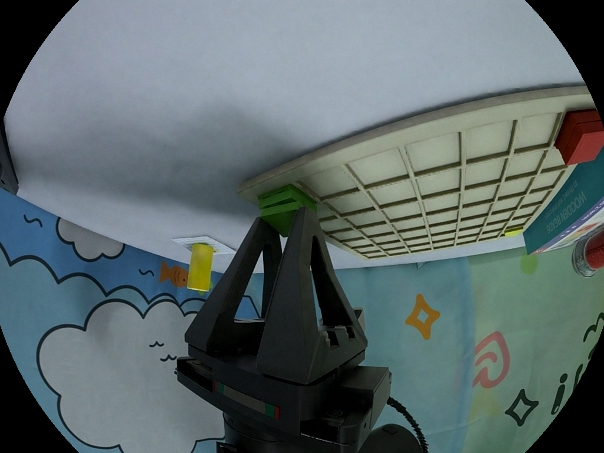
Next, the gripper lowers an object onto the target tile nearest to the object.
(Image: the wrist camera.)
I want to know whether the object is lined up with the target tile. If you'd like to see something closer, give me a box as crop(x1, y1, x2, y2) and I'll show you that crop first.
crop(250, 140, 370, 260)
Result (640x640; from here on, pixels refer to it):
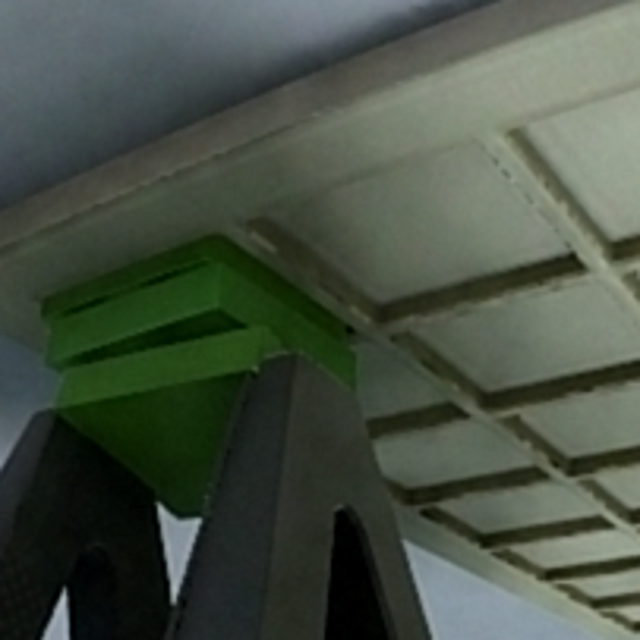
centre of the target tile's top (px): (201, 380)
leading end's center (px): (221, 412)
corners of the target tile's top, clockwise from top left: (40, 365), (217, 306), (359, 396), (188, 438)
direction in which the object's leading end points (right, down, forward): [0.15, -0.85, 0.50]
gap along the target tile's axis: 4.3 mm
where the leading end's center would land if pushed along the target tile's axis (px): (223, 376)
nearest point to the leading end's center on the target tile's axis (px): (198, 416)

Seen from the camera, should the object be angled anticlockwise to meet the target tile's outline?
Yes

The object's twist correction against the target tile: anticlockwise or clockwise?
The twist correction is anticlockwise.

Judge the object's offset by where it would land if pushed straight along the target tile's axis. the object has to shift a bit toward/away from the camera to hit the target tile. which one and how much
away, 1.6 mm

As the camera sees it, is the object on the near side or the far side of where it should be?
the near side

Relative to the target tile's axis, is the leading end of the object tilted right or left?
right

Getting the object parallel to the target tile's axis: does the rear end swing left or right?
right

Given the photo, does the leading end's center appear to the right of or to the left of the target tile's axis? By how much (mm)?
right, 2.4 mm

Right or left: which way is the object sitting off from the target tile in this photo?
right

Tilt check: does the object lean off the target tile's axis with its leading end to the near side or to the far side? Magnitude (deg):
far side, 9°
